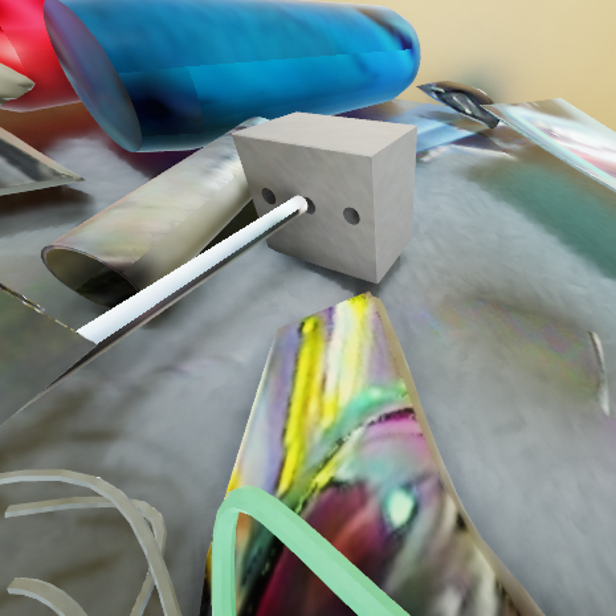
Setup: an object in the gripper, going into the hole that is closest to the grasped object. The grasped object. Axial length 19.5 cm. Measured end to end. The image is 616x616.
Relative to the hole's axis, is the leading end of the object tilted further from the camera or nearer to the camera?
Further
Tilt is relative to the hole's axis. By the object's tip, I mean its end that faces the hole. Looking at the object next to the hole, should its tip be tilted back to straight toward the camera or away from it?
Its tip should be tilted back toward the camera.
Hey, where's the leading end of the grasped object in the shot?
(301, 203)
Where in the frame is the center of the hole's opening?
(307, 205)
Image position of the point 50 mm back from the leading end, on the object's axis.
(212, 261)
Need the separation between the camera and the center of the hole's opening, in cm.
14.7 cm
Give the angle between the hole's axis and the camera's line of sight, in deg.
48°
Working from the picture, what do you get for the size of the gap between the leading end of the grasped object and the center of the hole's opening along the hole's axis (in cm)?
0.10 cm
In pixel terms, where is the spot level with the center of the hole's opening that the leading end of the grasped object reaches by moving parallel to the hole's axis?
(302, 202)
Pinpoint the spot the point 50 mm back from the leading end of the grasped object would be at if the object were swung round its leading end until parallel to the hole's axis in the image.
(211, 263)
